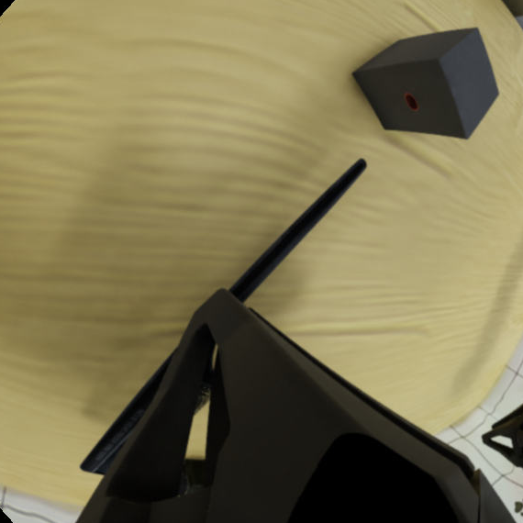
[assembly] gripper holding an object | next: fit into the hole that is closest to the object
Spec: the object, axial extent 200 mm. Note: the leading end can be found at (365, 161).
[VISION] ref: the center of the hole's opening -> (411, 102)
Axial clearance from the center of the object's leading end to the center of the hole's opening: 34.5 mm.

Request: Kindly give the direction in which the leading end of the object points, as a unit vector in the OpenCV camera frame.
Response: [0.69, -0.72, 0.05]
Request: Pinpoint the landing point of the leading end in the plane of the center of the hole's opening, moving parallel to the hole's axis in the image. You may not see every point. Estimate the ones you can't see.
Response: (414, 111)
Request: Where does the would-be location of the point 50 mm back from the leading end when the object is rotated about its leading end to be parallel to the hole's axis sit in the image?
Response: (267, 264)
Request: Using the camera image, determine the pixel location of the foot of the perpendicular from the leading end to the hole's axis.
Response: (360, 152)
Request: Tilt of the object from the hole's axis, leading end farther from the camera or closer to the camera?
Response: Farther
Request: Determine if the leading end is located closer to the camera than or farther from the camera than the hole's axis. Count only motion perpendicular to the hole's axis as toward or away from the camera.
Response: Farther
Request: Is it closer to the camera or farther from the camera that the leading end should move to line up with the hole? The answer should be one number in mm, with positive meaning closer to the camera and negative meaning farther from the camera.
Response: 3
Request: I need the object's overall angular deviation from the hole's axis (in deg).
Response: 4.1°
